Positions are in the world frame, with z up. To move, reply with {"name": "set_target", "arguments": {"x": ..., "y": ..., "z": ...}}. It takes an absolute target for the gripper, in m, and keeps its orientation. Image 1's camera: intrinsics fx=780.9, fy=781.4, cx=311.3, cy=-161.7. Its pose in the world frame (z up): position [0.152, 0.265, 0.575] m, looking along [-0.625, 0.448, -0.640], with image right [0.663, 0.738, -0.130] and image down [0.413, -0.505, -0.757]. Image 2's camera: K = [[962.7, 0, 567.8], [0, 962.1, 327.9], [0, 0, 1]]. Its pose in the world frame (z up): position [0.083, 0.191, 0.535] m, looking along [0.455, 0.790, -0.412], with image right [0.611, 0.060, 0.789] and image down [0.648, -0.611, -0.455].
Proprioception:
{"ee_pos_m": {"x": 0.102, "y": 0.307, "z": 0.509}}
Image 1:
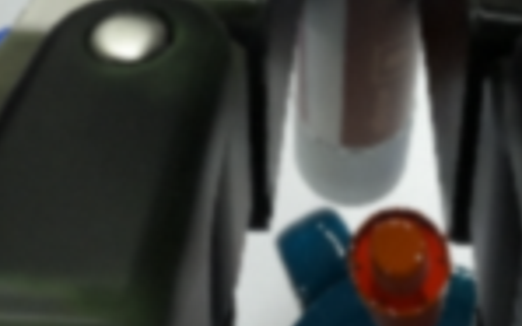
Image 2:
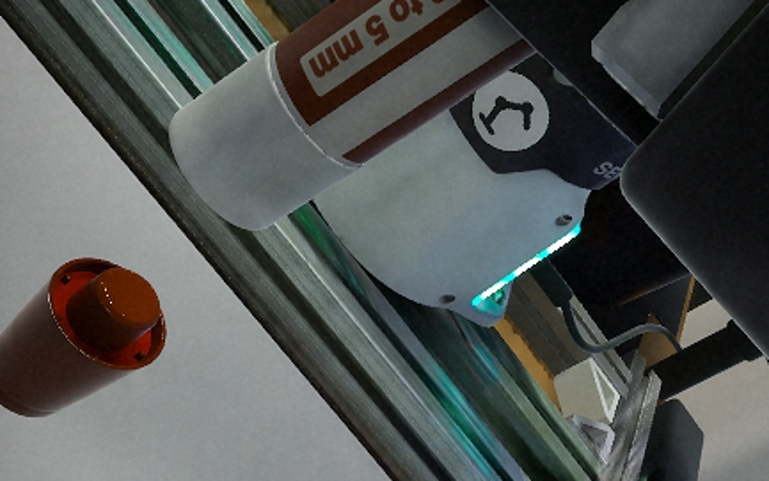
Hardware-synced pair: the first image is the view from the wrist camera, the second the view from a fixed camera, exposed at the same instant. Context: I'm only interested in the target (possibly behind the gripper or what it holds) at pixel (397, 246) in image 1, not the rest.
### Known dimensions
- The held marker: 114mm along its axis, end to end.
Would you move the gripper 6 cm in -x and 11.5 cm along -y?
{"name": "set_target", "arguments": {"x": 0.042, "y": 0.192, "z": 0.509}}
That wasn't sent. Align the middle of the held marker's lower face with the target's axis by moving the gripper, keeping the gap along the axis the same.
{"name": "set_target", "arguments": {"x": 0.108, "y": 0.309, "z": 0.509}}
